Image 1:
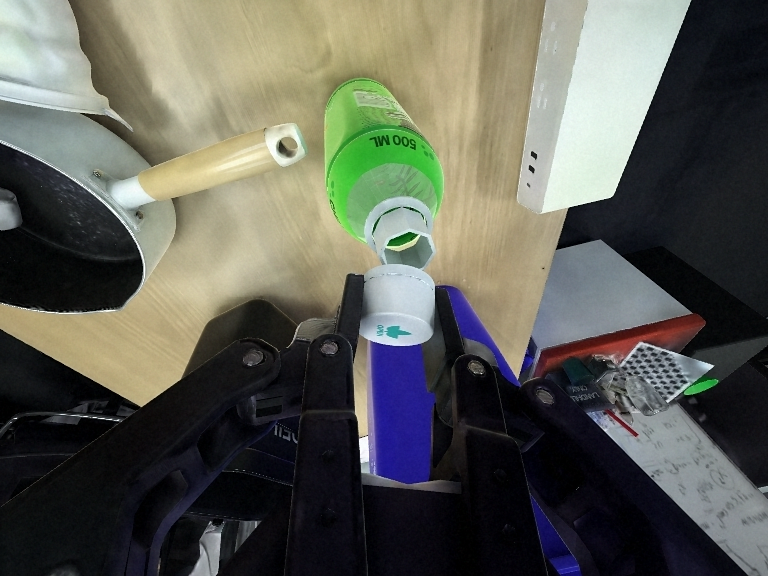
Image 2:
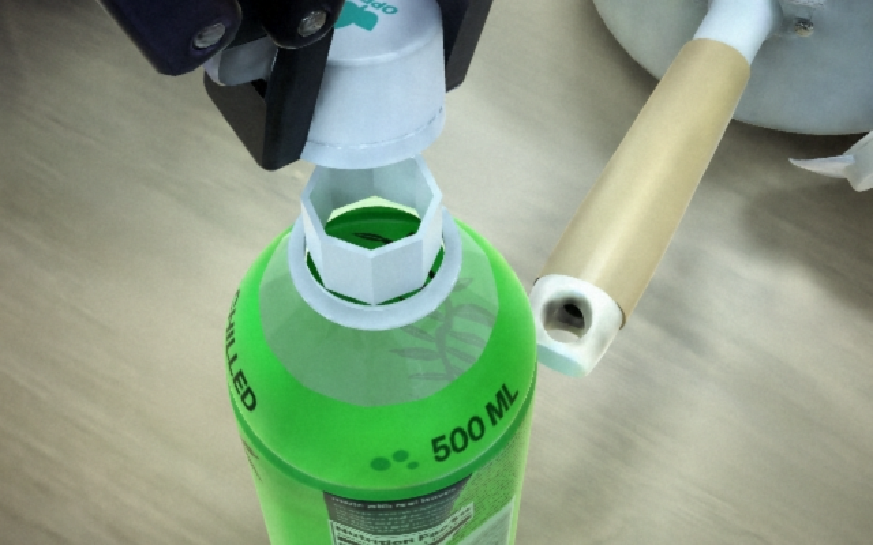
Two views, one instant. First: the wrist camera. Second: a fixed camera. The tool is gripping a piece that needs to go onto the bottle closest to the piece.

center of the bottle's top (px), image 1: [407, 254]
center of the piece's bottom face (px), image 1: [397, 285]
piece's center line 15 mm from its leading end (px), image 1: [395, 318]
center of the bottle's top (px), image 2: [371, 196]
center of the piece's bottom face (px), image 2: [358, 119]
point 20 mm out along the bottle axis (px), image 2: [368, 130]
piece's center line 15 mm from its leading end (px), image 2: [353, 44]
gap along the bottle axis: 9.7 mm
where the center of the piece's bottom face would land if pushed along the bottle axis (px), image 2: [360, 151]
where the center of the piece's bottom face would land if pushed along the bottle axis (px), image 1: [393, 270]

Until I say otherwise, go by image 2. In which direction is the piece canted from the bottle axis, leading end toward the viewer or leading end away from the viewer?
toward

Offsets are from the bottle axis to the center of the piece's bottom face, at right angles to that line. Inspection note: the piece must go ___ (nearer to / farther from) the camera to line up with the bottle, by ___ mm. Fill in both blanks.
Nearer to, 9.5 mm

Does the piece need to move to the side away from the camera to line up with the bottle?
No

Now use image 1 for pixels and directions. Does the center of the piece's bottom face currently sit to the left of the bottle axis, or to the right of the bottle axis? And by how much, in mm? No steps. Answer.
7.3 mm left
